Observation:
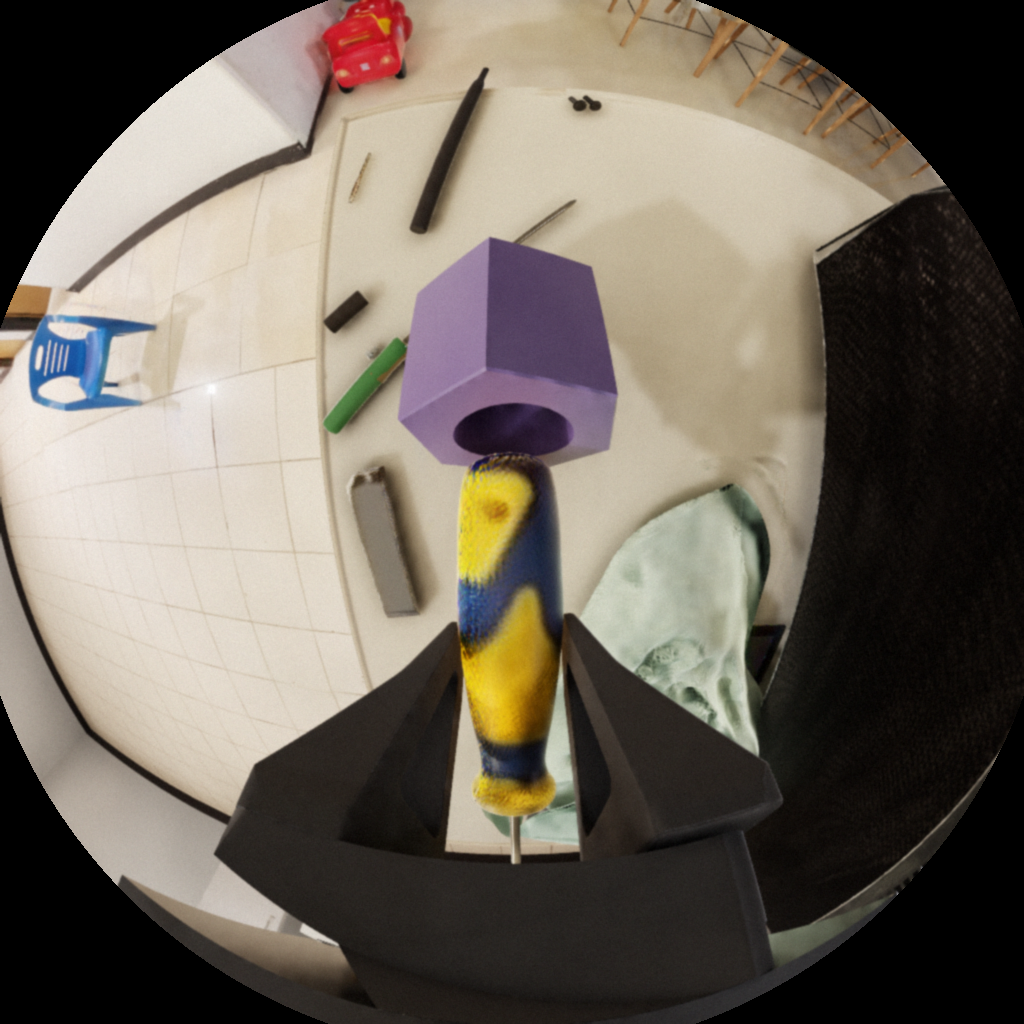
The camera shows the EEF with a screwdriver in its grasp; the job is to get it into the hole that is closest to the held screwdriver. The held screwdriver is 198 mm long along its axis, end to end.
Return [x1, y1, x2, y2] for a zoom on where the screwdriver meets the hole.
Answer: [230, 310, 860, 940]
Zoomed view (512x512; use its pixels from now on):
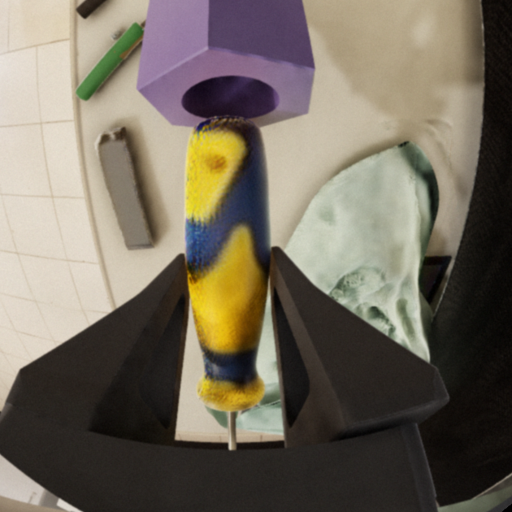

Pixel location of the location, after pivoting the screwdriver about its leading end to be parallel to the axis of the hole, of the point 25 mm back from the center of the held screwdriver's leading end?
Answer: (226, 188)

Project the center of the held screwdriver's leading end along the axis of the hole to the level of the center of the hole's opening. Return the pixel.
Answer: (225, 119)

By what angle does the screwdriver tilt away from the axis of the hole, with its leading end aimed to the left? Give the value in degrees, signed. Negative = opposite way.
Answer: 0.2

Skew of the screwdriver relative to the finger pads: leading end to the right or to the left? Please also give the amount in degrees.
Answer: 0.5° left

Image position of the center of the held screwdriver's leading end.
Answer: (225, 122)

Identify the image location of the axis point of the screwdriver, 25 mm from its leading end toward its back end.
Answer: (227, 189)

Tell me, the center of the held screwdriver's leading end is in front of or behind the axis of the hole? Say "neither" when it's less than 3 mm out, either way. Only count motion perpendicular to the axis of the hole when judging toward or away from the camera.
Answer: behind

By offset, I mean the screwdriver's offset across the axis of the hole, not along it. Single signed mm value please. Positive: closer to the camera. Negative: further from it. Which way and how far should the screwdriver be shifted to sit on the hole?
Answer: 15

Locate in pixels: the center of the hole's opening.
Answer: (230, 101)

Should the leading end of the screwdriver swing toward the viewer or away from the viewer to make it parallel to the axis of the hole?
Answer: away

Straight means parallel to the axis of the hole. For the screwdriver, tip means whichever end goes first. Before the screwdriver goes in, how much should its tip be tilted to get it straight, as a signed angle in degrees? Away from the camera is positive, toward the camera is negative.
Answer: +4.2°

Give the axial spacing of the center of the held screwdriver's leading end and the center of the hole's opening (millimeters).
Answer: 1

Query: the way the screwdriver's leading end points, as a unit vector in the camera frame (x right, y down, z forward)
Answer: [-0.02, -0.98, 0.17]
